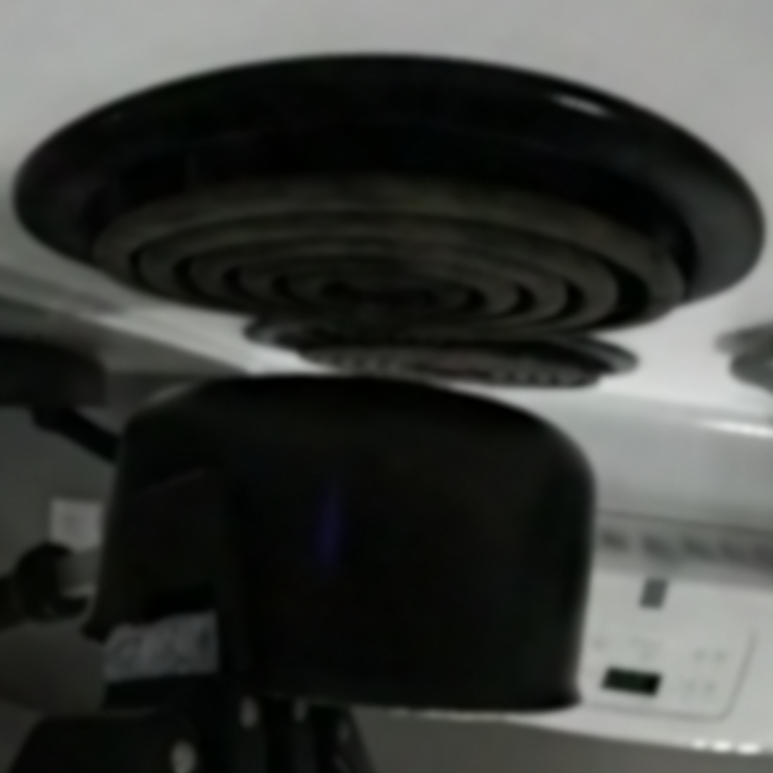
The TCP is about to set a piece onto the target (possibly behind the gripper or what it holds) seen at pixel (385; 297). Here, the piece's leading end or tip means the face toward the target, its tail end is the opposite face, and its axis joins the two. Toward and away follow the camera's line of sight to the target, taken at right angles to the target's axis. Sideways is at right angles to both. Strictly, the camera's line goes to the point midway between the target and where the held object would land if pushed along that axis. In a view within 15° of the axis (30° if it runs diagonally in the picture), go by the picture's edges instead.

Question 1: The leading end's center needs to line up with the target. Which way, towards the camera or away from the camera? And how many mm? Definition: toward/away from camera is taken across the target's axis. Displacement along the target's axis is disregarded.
Hard to tell from this view: probably between 25 mm towards and 11 mm towards. I'd look again from closer, or from another side.
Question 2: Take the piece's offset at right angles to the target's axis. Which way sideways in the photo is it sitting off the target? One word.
left
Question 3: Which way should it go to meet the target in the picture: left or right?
Right
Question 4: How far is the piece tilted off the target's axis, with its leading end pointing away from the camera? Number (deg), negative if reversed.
14.1
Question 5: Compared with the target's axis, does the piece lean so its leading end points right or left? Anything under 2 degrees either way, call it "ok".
ok
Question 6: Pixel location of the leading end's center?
(360, 438)
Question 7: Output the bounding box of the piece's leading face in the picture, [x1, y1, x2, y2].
[148, 366, 575, 480]
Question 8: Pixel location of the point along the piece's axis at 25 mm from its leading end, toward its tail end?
(351, 526)
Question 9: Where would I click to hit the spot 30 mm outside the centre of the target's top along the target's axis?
(379, 409)
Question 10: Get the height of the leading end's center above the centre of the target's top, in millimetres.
38
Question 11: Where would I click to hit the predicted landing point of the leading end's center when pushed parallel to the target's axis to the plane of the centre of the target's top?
(368, 305)
